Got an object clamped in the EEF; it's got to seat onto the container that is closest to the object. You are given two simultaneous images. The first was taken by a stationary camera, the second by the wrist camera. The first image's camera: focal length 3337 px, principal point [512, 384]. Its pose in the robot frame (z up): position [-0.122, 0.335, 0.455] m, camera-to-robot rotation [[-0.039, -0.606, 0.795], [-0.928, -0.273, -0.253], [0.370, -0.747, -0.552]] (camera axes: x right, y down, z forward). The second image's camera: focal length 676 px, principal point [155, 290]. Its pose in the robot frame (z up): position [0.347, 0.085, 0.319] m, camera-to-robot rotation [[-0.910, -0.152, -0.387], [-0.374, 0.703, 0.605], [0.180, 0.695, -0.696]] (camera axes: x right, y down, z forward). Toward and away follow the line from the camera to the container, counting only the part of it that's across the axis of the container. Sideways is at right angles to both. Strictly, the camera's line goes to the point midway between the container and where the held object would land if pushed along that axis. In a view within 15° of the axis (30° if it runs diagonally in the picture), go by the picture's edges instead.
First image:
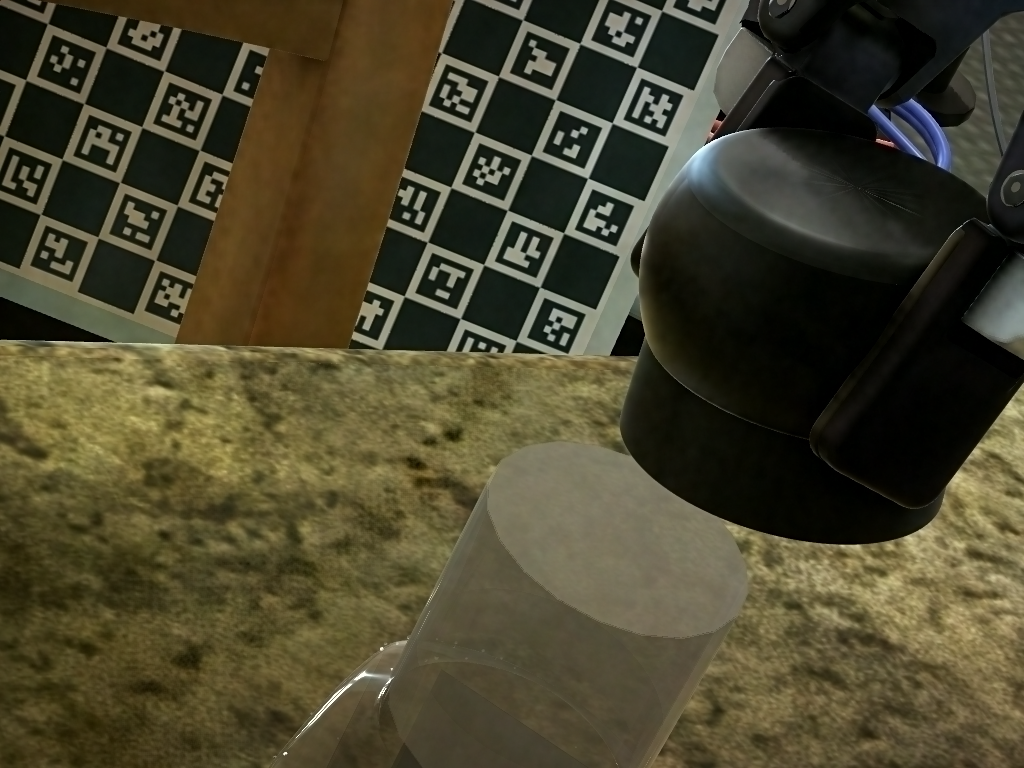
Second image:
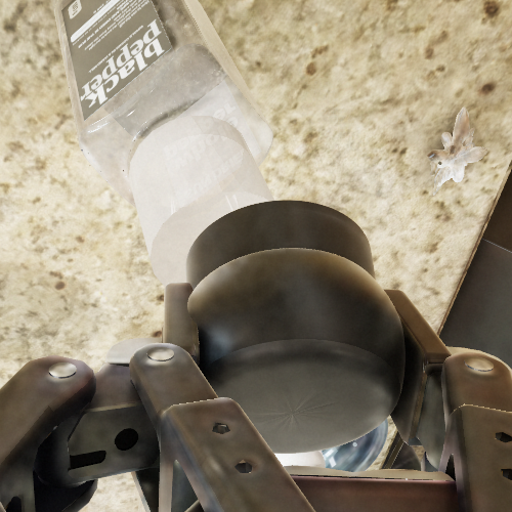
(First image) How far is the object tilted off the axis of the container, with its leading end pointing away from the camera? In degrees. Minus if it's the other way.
-5

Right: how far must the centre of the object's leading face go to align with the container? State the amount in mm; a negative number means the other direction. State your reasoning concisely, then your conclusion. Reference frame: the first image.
Leading end at [780, 458], container at [618, 536]
Gap along the axis ≈ 23.7 mm
Pushed straight on, it lands at [713, 576]
Its miss has a component of 102.7 px right
Scale that way ≈ 6.8 px/mm
Offset = 102.7 / 6.8 = 15.1 mm
Final answer: -15.1

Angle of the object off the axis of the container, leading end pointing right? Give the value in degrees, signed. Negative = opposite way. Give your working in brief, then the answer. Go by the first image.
Leading end at [780, 458]
30 mm back along its center line: [832, 273]
If it were straight, that would be at [870, 299]
The difference has a component of 45.4 px left
At about 7.21 px/mm, that's 45.4 / 7.21 = 6.3 mm
Its back end leans asin(6.3 / 30) = 12° that way, so its leading end points right
Final answer: +12
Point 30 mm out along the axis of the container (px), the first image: [700, 384]
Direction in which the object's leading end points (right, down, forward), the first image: [-0.21, 0.87, 0.45]
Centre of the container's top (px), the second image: [219, 248]
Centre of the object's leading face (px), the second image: [276, 267]
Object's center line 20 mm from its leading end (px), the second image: [283, 328]
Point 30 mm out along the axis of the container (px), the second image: [246, 321]
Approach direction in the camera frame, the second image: [-0.18, -0.69, 0.70]
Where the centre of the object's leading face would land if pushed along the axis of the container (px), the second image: [251, 211]

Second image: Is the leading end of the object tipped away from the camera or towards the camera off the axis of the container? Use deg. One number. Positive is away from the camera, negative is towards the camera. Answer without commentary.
0
